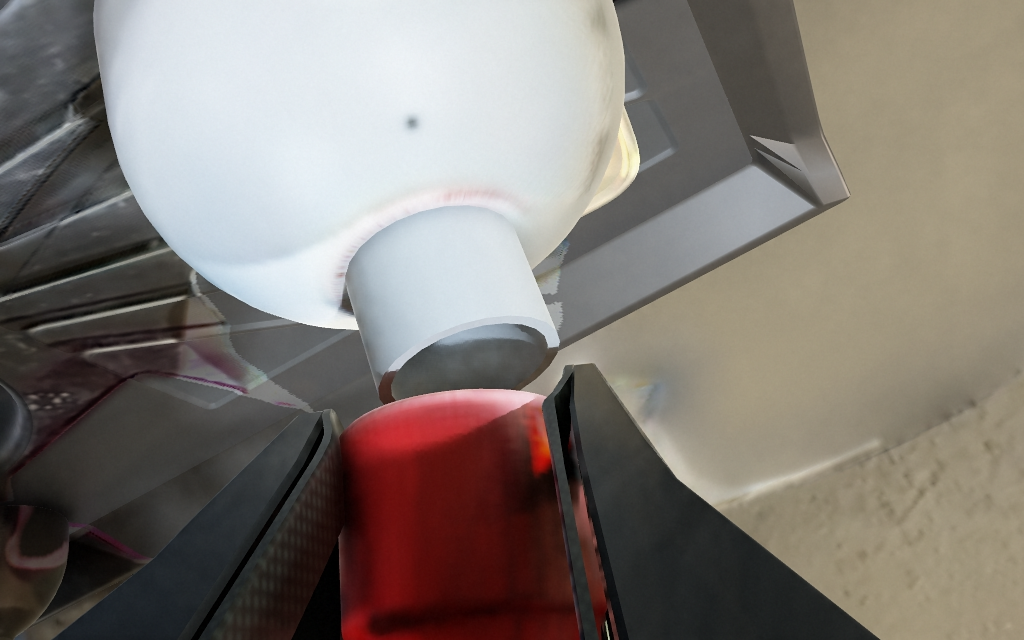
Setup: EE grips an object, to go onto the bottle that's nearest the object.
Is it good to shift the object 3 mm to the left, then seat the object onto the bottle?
Not yet. That move goes the wrong way. Swing the object's back end 12.8° to the right and 3.9° toward the viewer, pivoting on its leading end. Shift the object 3 mm to the right. Then slide it straight on.

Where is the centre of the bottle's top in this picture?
(470, 370)

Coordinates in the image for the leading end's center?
(459, 430)

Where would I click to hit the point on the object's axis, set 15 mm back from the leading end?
(471, 560)

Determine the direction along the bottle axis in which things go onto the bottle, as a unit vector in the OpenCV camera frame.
[-0.32, -0.82, 0.48]

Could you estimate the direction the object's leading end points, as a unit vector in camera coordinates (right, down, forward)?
[-0.11, -0.90, 0.43]

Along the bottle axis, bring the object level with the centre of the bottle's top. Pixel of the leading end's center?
(442, 377)
